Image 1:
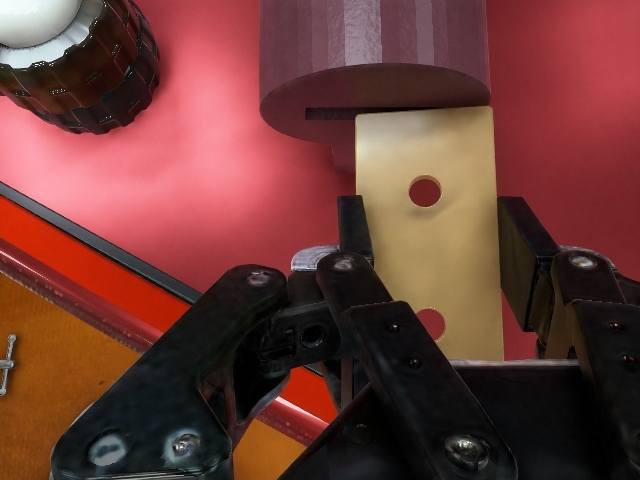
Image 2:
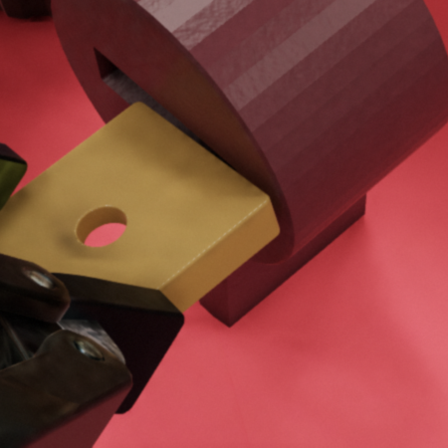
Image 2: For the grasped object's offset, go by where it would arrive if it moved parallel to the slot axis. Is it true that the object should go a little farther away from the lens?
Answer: Yes
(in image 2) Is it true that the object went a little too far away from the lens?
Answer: No
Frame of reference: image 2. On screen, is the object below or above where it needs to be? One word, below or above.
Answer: below
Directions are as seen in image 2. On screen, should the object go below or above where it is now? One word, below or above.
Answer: above
